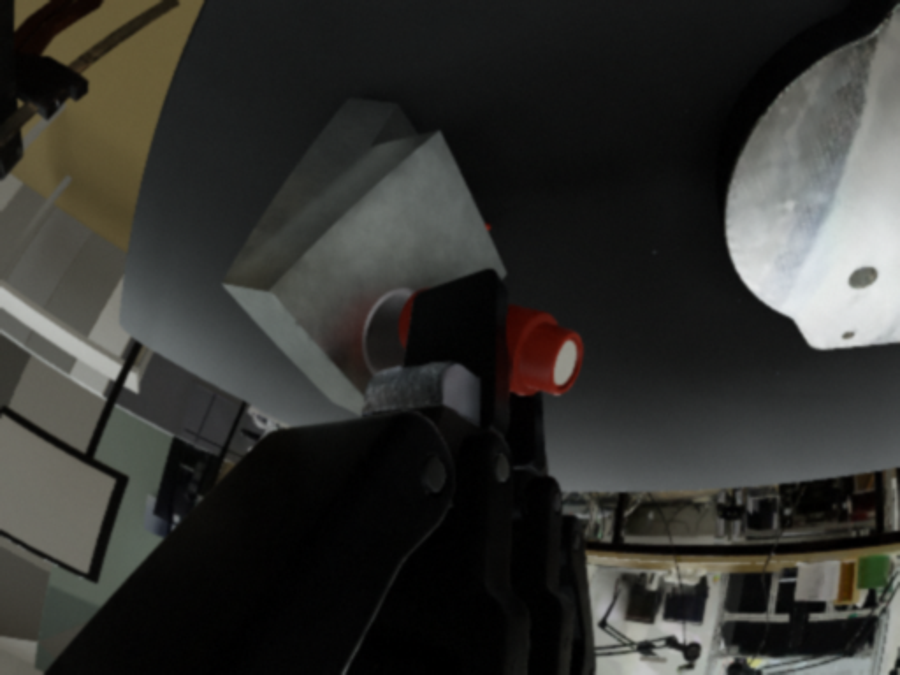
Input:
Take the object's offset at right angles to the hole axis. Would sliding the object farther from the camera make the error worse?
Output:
Yes
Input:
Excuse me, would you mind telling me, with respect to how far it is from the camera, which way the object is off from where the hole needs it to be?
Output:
Too far from the camera
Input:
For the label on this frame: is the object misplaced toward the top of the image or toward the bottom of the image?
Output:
Top
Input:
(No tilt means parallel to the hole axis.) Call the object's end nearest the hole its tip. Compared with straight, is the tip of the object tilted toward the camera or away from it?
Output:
The tip is tilted 2° away from the camera.
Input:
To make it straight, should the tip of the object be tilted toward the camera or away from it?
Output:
The tip should be tilted 2° toward the camera.
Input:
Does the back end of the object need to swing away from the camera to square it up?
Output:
Yes
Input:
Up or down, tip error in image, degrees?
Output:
Up 4°
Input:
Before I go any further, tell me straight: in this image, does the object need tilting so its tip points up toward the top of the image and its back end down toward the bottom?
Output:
No
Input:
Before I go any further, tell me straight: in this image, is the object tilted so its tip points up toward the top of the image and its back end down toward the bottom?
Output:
Yes
